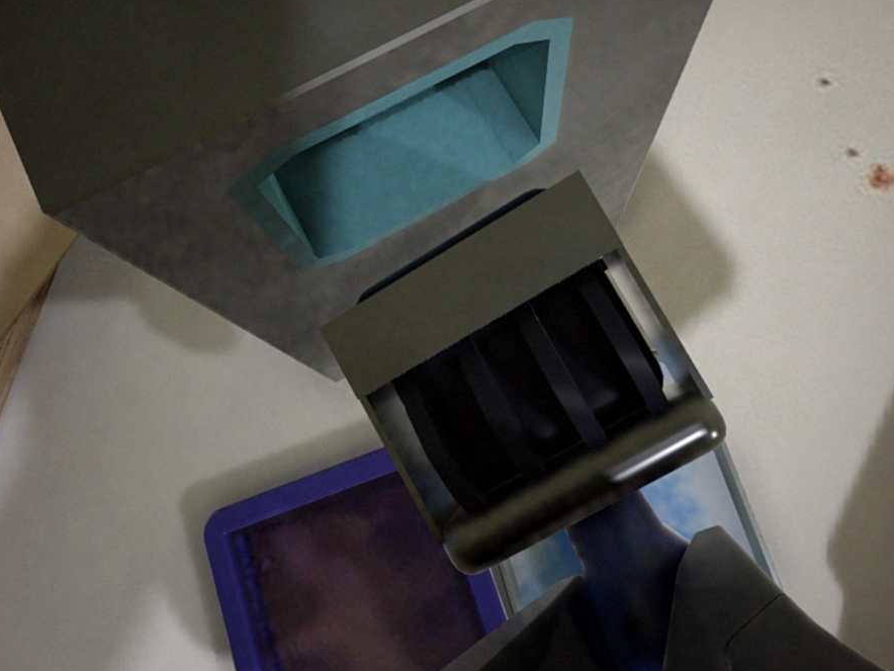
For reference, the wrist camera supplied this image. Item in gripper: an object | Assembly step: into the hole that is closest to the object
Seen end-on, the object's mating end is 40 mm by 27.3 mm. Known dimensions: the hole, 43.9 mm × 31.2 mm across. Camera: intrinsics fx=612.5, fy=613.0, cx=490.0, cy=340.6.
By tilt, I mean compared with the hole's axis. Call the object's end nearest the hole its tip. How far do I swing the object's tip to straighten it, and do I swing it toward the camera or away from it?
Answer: 8°, away from the camera
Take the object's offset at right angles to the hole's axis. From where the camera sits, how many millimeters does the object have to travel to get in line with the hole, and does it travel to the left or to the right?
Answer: 2 mm, to the right
